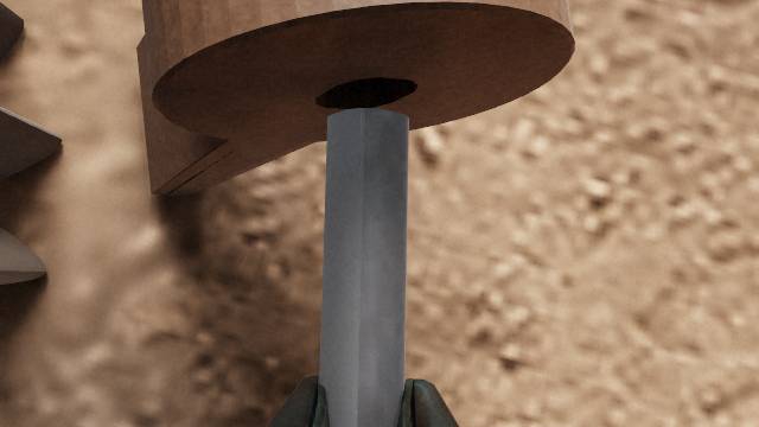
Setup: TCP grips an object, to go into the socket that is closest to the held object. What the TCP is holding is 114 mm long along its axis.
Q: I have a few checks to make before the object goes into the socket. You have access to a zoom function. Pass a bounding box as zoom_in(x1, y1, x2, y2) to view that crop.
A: zoom_in(160, 7, 580, 427)
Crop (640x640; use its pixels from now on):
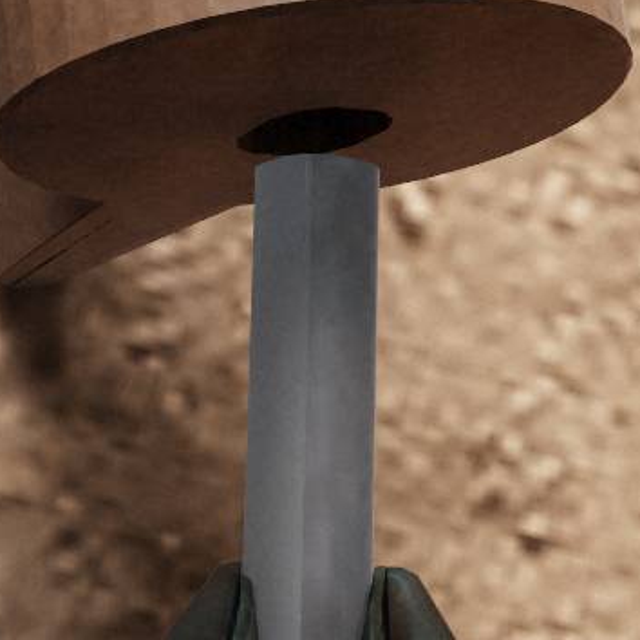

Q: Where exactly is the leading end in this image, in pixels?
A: (317, 170)

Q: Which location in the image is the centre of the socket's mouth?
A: (314, 133)

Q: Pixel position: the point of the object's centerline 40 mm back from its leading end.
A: (306, 580)

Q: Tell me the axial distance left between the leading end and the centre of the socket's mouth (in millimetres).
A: 5 mm

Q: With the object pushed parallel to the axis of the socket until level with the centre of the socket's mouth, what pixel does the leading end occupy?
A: (310, 124)

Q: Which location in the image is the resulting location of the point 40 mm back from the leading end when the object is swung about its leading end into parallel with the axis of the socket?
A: (371, 576)

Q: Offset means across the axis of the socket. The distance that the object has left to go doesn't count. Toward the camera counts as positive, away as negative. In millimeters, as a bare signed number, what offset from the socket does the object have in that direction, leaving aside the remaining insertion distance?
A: 3

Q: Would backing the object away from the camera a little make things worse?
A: No

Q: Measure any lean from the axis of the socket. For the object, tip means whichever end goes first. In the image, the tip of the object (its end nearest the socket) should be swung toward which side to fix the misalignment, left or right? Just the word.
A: left

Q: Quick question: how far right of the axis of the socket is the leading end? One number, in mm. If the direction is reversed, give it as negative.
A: 0
